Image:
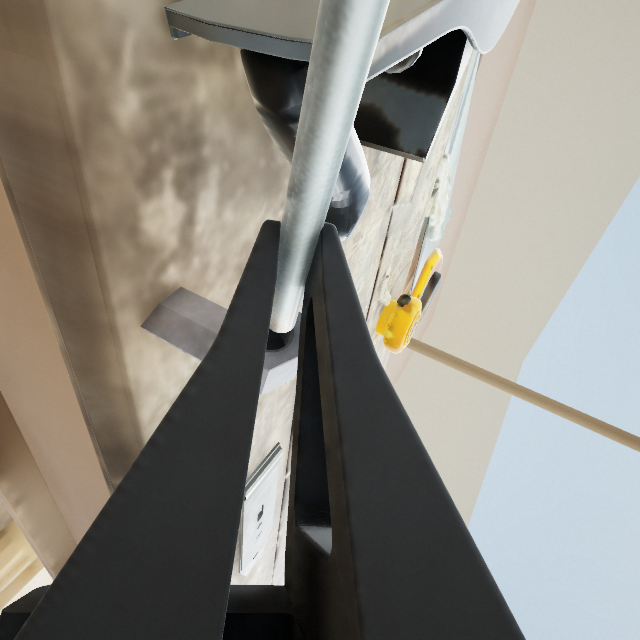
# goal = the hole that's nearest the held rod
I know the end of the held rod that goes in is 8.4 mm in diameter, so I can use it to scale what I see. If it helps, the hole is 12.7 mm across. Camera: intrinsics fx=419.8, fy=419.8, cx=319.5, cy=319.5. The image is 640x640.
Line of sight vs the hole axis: 27 deg
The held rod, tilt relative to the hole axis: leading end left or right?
Right
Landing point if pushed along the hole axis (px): (275, 337)
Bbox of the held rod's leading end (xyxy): [265, 308, 294, 334]
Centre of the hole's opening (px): (270, 330)
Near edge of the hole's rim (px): (264, 349)
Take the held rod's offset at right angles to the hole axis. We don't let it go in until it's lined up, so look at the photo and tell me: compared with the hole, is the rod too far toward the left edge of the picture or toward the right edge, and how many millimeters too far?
Toward the right edge, 2 mm
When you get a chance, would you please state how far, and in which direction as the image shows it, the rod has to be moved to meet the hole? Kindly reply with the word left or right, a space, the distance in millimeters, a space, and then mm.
left 2 mm
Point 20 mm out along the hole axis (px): (280, 296)
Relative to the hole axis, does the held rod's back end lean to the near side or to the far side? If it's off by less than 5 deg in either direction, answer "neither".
neither
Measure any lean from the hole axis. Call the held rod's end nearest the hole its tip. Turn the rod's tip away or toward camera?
away
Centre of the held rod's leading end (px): (280, 321)
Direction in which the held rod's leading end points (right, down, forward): [-0.20, 0.52, 0.83]
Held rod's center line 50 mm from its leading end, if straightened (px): (321, 189)
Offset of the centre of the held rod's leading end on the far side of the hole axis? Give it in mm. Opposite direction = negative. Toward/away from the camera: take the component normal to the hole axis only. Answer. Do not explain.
-2
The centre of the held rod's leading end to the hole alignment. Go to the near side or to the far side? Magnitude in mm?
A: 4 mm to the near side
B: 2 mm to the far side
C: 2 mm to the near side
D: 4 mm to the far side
B
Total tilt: 4 deg
